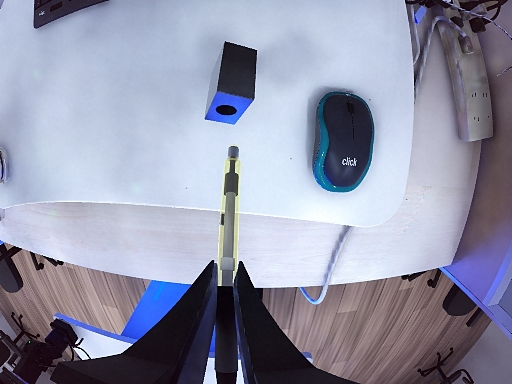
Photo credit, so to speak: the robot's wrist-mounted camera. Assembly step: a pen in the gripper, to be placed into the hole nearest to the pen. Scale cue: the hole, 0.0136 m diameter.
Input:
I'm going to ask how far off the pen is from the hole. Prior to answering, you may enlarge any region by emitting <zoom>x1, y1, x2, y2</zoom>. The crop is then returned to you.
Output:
<zoom>160, 70, 290, 200</zoom>
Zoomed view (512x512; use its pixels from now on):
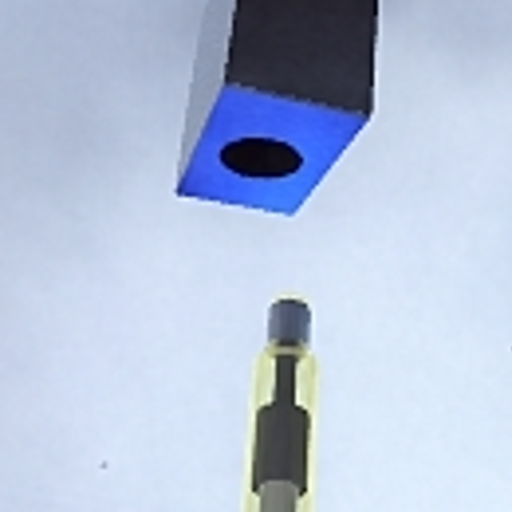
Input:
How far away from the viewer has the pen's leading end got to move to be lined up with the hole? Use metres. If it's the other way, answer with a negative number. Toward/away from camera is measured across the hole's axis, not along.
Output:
0.0010
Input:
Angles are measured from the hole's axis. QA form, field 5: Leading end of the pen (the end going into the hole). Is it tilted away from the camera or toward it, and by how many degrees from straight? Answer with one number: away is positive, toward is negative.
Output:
18°
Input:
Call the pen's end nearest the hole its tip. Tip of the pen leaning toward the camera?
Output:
No
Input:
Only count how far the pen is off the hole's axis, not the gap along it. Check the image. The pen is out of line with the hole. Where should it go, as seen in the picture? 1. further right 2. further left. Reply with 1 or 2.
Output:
2
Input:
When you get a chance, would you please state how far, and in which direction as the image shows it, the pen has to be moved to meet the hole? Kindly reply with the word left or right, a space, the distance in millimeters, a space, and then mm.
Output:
left 6.6 mm
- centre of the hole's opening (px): [260, 159]
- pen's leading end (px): [290, 304]
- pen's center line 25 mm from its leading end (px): [281, 449]
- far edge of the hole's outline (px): [259, 178]
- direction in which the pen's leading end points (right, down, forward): [0.00, -0.89, 0.45]
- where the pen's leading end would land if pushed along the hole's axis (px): [301, 159]
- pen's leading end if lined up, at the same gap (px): [246, 303]
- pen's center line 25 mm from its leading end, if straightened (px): [279, 467]
